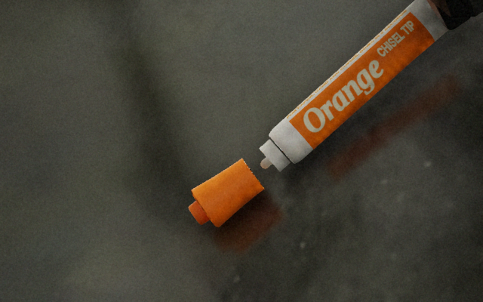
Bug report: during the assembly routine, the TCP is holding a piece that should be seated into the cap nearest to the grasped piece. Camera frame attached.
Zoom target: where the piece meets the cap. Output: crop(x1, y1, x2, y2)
crop(240, 70, 380, 210)
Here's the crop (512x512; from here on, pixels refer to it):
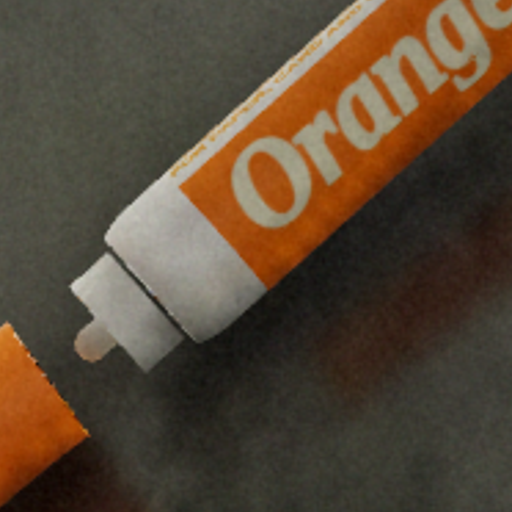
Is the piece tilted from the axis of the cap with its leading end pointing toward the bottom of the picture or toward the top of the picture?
down
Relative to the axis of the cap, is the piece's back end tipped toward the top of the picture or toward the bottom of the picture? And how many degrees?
6° up
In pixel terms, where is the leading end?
(79, 355)
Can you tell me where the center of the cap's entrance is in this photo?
(48, 379)
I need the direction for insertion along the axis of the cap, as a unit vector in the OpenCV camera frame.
[-0.81, 0.59, 0.01]
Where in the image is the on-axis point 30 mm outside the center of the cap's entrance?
(272, 214)
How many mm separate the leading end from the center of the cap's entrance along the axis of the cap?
4.2 mm
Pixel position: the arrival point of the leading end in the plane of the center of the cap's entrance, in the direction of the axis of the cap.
(47, 378)
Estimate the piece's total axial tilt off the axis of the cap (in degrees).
6
